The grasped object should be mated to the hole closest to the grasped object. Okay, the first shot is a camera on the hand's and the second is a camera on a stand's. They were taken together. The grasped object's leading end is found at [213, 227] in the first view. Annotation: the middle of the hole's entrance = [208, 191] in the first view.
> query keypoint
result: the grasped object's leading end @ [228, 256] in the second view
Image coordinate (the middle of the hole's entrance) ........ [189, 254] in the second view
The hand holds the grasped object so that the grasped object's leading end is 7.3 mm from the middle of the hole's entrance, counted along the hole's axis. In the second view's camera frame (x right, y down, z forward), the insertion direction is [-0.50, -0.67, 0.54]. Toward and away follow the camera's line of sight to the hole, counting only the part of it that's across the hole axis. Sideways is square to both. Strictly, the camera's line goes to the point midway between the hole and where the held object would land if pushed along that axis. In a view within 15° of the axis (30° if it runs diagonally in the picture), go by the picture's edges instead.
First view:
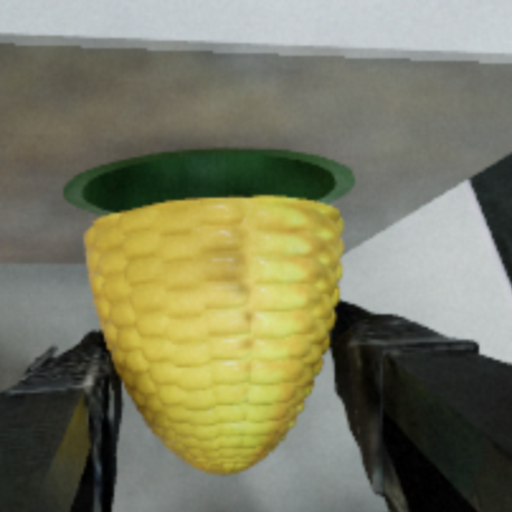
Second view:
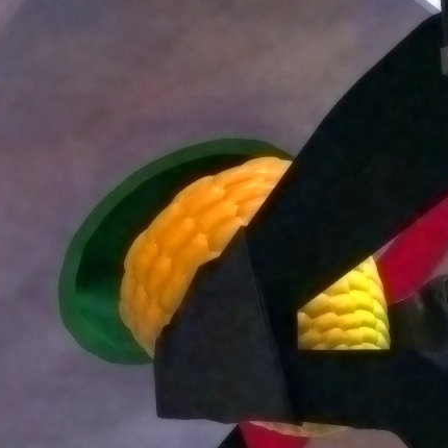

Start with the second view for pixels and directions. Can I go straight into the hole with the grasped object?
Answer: No. Shift the grasped object 5 mm left and 2 mm to the far side. Then guide it straight in.
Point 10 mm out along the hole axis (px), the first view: [210, 251]
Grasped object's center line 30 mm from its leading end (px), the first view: [223, 419]
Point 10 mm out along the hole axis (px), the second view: [218, 292]
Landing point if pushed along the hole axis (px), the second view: [207, 229]
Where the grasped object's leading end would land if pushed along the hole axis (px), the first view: [211, 183]
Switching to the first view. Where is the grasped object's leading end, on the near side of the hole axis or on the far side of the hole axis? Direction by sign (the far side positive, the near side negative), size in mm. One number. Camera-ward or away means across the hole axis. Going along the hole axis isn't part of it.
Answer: -5
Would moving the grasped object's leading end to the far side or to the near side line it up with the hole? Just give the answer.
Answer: Far side
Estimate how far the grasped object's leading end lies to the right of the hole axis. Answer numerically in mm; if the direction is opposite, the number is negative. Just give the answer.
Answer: 0
